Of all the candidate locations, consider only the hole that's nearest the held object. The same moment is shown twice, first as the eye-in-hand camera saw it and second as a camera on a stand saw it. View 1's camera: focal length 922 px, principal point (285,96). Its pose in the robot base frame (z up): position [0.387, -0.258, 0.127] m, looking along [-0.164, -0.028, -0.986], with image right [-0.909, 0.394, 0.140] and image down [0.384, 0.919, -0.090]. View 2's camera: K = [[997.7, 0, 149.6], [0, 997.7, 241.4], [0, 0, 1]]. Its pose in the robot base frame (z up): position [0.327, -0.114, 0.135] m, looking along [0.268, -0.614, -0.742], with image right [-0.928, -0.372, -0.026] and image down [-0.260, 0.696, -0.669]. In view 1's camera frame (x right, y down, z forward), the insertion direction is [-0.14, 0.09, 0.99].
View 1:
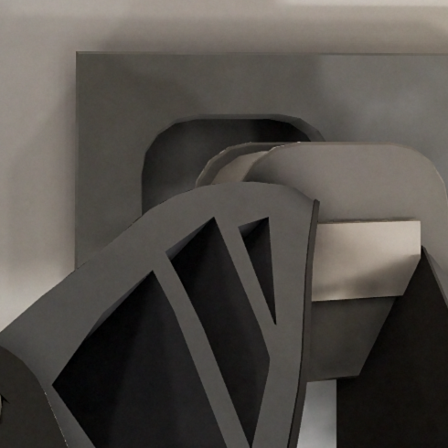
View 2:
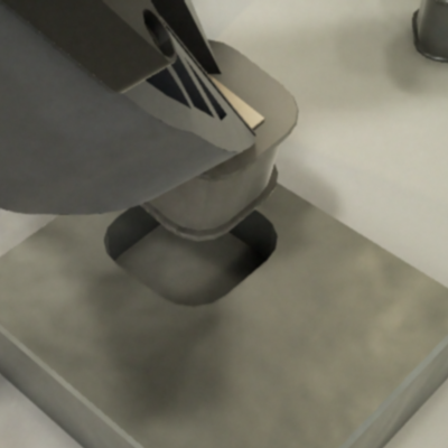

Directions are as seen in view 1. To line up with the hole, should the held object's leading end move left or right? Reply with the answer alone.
Left
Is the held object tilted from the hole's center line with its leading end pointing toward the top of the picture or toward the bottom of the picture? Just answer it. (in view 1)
Up
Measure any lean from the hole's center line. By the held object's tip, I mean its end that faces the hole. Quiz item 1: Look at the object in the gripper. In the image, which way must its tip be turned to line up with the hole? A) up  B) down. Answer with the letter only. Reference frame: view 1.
B
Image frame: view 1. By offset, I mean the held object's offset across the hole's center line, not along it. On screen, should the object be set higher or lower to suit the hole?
higher
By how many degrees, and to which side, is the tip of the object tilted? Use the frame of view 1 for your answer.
11° to the left
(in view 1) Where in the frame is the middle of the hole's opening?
(239,212)
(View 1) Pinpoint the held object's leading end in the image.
(288,242)
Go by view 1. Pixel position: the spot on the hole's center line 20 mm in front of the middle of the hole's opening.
(253,216)
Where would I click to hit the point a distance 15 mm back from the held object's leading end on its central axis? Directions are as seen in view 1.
(330,254)
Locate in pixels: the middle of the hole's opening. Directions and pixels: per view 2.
(190,238)
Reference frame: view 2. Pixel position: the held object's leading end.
(195,172)
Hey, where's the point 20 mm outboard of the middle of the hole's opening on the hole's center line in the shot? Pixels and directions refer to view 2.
(190,170)
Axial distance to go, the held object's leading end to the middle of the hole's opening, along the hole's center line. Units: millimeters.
24.6 mm
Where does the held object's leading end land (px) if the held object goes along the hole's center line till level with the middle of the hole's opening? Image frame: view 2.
(194,257)
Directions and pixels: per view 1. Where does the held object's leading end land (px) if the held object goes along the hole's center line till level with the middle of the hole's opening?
(266,232)
